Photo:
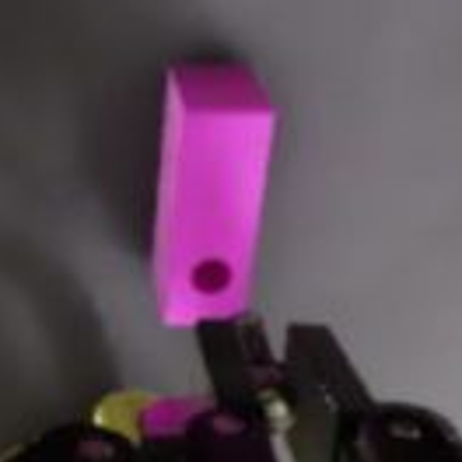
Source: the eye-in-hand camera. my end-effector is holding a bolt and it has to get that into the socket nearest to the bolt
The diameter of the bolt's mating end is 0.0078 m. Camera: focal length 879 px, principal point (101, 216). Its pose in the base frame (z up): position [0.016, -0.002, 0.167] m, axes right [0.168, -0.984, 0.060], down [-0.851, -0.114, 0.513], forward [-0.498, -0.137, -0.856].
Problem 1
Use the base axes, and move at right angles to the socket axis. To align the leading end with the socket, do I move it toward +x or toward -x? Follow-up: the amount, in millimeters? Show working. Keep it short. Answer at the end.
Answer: Move to the right ≈ -3.1 mm, along [0.46, -0.89, 0.00]
Move away from the viewer ≈ -9.1 mm, along [-0.89, -0.46, 0.00]
x: -3.1 × 0.46 + -9.1 × -0.89 = 6.7 mm
Final answer: 6.7 mm +x
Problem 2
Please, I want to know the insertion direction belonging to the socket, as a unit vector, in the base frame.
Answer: [0.00, 0.00, -1.00]
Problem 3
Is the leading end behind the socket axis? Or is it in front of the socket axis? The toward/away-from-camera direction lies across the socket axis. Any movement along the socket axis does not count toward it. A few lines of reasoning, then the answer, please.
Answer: Leading end at (243, 326), socket at (211, 276)
Gap along the axis ≈ 6.7 mm
Pushed straight in, it lands at (236, 306)
Its miss has a component of 35.5 px away from the viewer
Scale that way ≈ 3.91 px/mm
Offset = 35.5 / 3.91 = 9.1 mm
Final answer: Behind
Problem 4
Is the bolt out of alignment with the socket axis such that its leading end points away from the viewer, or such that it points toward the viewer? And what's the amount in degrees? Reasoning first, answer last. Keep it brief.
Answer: Leading end at (243, 326)
20 mm back along its center line: (262, 396)
If it were straight, that would be at (264, 394)
The difference has a component of 1.3 px away from the viewer
At about 4.07 px/mm, that's 1.3 / 4.07 = 0.3 mm
Its tail end leans asin(0.3 / 20) = 1° that way, so its leading end points toward the viewer
Final answer: 1° toward
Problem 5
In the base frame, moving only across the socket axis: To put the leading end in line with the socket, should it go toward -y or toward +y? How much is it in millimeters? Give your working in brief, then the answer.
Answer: Move to the right ≈ -3.1 mm, along [0.46, -0.89, 0.00]
Move away from the viewer ≈ -9.1 mm, along [-0.89, -0.46, 0.00]
y: -3.1 × -0.89 + -9.1 × -0.46 = 6.9 mm
Final answer: 6.9 mm +y
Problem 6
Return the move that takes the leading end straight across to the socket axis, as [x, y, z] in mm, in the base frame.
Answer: [6.6, 7.0, 0.0]
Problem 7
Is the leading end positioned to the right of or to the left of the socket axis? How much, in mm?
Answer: 3.1 mm right
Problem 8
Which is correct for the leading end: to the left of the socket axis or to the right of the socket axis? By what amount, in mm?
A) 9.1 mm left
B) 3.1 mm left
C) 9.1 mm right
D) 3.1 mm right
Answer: D
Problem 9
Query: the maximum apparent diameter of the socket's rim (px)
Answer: 43
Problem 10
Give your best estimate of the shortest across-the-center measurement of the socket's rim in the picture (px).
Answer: 34
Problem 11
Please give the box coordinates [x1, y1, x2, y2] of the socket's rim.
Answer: [190, 259, 232, 293]
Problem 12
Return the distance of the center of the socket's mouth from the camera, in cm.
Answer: 17.9 cm
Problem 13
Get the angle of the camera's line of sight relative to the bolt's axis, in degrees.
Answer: 41
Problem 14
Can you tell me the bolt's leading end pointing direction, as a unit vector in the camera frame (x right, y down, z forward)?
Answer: [-0.04, -0.53, 0.85]
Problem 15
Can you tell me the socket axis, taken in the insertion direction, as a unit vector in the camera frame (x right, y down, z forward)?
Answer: [-0.06, -0.51, 0.86]
